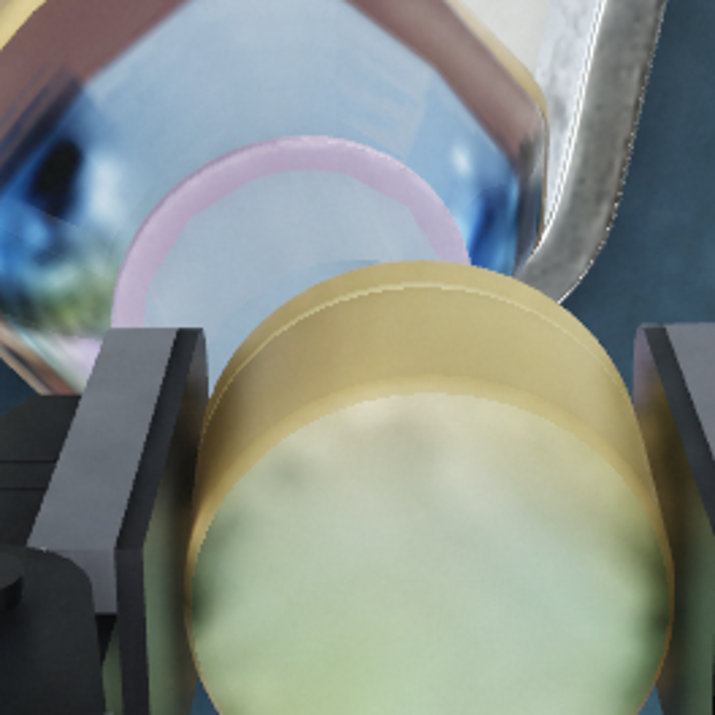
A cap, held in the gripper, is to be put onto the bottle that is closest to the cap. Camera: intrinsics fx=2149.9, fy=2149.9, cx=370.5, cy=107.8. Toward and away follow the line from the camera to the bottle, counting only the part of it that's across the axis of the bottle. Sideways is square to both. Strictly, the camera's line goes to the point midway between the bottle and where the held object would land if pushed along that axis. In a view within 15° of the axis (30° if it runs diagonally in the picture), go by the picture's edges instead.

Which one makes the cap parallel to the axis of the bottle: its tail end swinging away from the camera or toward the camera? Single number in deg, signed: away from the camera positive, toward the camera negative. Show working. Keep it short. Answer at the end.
Leading end at [419, 464]
20 mm back along its center line: [426, 605]
If it were straight, that would be at [493, 609]
The difference has a component of 29.8 px toward the camera
At about 13.2 px/mm, that's 29.8 / 13.2 = 2.3 mm
Its tail end leans asin(2.3 / 20) = 7° that way, so its leading end points away from the camera
Answer: 7
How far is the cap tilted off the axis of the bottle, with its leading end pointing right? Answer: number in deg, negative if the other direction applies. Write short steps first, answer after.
Leading end at [419, 464]
20 mm back along its center line: [426, 605]
If it were straight, that would be at [493, 609]
The difference has a component of 58.7 px left
At about 15.7 px/mm, that's 58.7 / 15.7 = 3.7 mm
Its tail end leans asin(3.7 / 20) = 11° that way, so its leading end points right
Answer: 11
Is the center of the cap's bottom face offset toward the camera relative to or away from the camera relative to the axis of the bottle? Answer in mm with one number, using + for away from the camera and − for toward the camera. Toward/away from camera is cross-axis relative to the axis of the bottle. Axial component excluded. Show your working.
Leading end at [419, 464], bottle at [342, 408]
Gap along the axis ≈ 25.1 mm
Pushed straight on, it lands at [348, 325]
Its miss has a component of 72.2 px toward the camera
Scale that way ≈ 10.59 px/mm
Offset = 72.2 / 10.59 = 6.8 mm
Answer: -6.8
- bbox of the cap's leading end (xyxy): [199, 258, 640, 659]
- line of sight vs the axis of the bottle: 29 deg
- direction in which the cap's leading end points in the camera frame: [0.00, -0.29, 0.96]
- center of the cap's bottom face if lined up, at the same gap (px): [411, 558]
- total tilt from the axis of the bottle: 13 deg
